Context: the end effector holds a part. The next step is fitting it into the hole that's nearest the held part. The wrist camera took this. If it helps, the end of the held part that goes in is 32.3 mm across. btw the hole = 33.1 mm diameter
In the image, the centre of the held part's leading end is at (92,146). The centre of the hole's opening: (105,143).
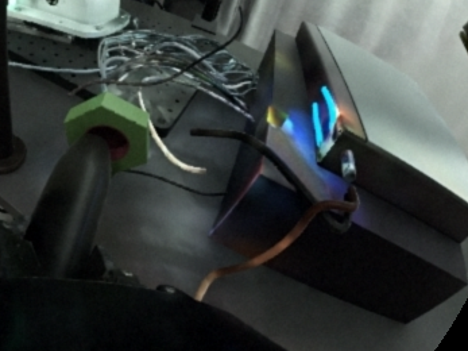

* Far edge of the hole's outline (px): (100,158)
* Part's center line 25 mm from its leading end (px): (83,170)
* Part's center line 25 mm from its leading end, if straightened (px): (83,171)
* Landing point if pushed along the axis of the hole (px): (93,144)
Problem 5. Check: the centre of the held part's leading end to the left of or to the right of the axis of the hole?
Left
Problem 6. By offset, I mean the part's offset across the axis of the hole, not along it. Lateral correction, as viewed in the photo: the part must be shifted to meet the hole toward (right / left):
Right
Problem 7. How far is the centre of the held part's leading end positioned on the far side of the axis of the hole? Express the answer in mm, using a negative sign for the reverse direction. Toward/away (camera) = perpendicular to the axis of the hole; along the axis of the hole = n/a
+4.5
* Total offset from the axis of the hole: 9.4 mm
